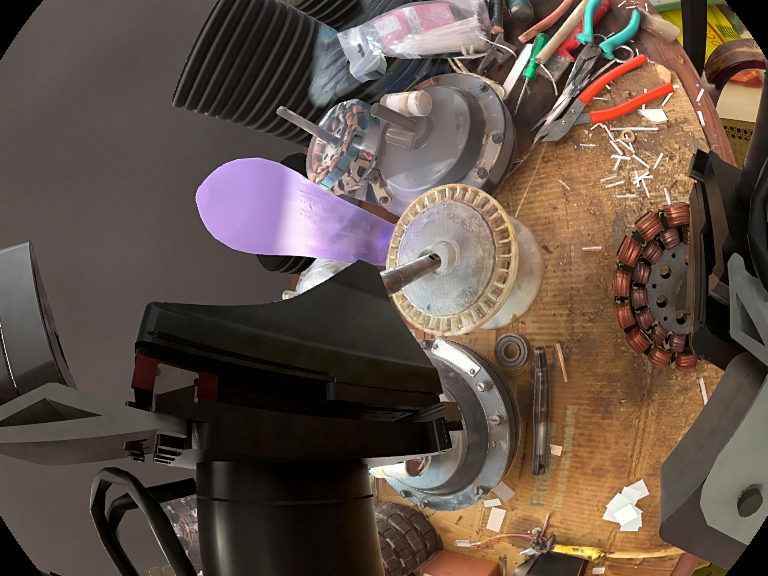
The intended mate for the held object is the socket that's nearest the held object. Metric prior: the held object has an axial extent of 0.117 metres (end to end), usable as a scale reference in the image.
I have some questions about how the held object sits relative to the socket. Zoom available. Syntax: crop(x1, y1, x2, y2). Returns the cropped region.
crop(380, 210, 480, 310)
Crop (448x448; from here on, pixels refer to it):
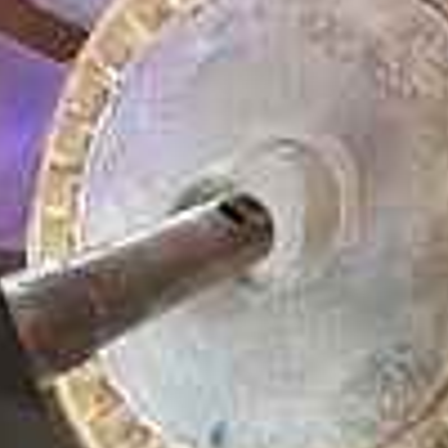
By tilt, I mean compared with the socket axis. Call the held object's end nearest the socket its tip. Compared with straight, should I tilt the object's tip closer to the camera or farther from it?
Closer to the camera.
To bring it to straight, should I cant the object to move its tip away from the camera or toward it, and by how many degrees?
Tip toward the camera, 17°
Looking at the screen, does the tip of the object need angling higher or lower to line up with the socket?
Lower
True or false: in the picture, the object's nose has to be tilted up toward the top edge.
False
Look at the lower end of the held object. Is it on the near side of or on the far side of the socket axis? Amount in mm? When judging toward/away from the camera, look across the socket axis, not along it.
Far side, 5 mm
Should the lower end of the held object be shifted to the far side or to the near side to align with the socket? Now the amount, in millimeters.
Near side, 5 mm
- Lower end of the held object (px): (240, 229)
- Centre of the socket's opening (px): (277, 213)
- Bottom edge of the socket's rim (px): (258, 286)
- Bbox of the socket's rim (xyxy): [216, 139, 340, 288]
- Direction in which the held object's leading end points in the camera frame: [0.51, -0.25, 0.82]
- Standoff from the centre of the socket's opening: 4 mm
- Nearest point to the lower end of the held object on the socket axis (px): (265, 210)
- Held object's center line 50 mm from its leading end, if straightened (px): (53, 186)
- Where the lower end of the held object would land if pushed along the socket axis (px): (251, 232)
